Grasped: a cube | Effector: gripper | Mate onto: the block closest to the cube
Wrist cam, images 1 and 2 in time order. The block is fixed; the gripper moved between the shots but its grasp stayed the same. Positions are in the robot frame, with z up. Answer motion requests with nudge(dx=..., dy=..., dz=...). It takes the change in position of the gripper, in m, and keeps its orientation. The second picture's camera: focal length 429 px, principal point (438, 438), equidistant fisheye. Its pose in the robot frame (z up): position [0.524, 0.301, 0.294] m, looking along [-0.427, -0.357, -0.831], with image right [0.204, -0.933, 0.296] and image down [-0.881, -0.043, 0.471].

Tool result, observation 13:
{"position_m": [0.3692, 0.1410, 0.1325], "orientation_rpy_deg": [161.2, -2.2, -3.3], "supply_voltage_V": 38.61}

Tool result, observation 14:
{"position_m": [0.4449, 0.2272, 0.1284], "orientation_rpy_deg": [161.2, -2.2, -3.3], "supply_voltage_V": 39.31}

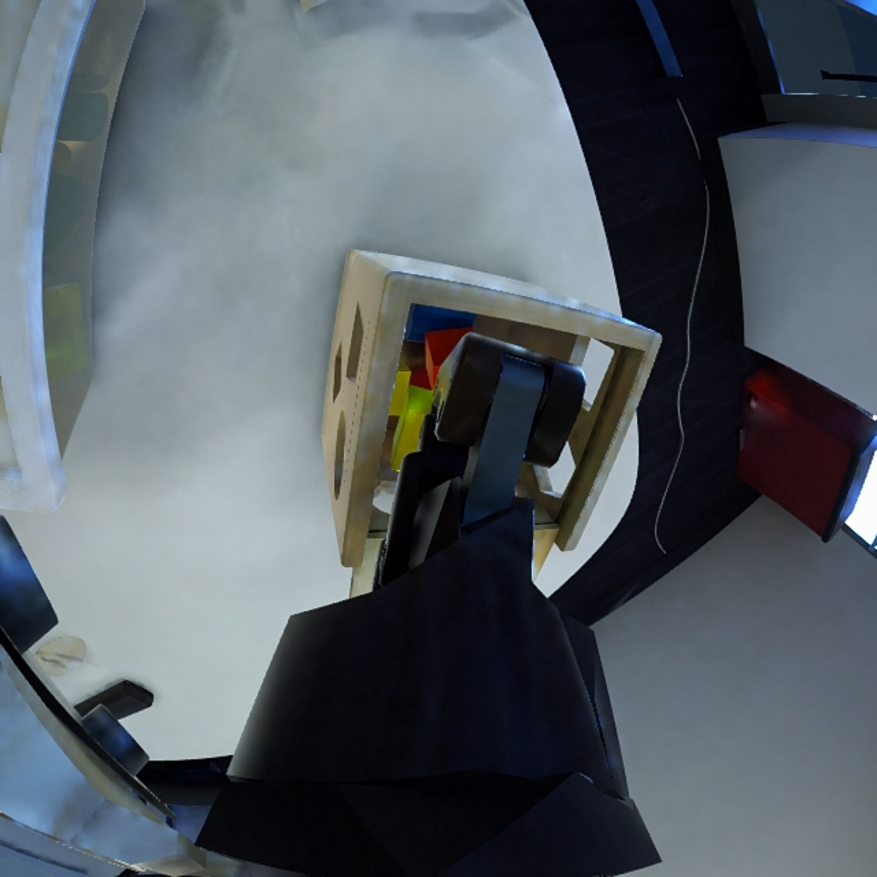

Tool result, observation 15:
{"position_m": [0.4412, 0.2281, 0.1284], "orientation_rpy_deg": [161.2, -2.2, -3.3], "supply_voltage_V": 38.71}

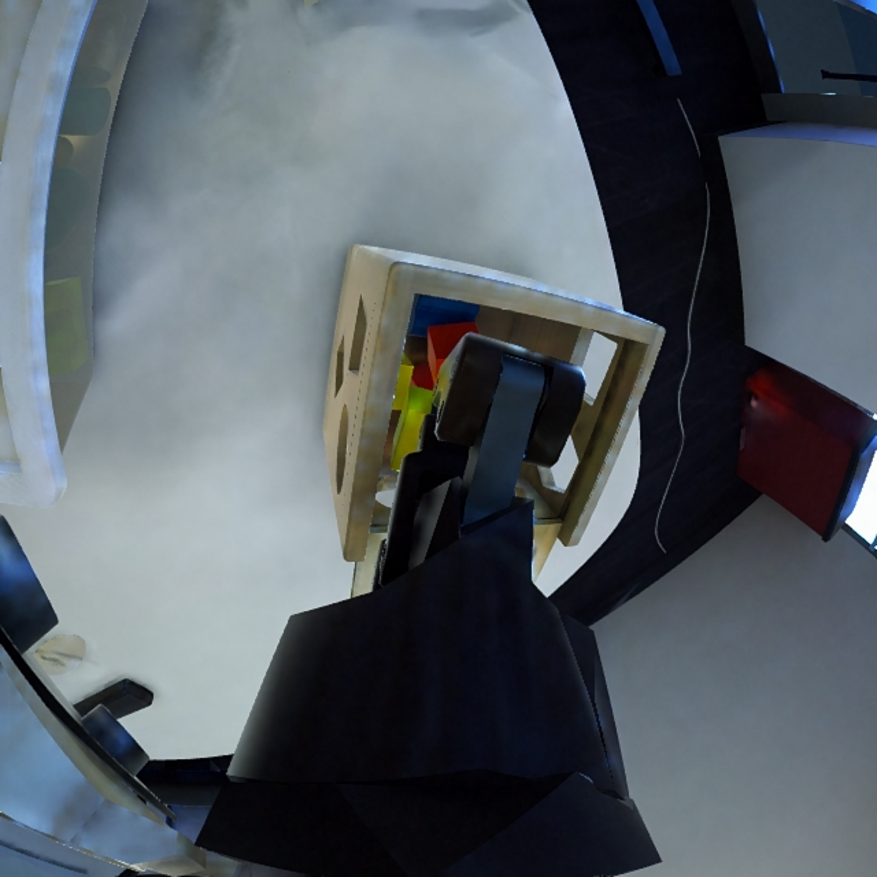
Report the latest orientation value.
[161.2, -2.2, -3.3]

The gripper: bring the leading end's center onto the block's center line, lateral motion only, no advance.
nudge(dx=-0.0022, dy=0.0132, dz=0.0000)

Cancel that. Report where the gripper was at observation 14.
[0.4449, 0.2272, 0.1284]
